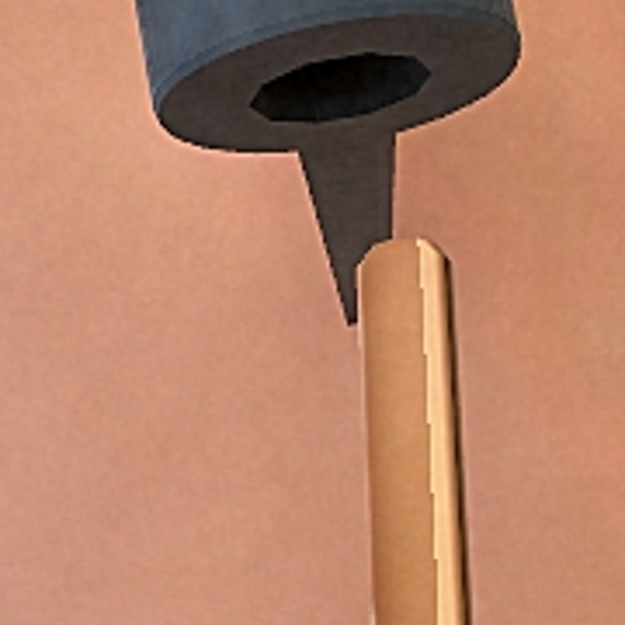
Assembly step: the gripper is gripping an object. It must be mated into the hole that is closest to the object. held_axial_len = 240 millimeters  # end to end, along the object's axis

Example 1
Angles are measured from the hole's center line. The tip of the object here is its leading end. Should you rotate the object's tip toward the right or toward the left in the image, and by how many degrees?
Toward the left, 8°
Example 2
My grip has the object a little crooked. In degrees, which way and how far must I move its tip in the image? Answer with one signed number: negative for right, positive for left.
8°
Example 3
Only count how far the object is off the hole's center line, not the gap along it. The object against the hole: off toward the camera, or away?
away
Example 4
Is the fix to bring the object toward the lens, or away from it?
Toward the lens, 6.9 mm.
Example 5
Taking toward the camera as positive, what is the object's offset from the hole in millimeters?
-6.9 mm
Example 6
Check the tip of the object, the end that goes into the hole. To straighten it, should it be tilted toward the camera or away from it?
Toward the camera
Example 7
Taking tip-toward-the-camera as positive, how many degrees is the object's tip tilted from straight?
-7 degrees
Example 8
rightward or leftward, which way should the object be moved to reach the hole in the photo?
leftward
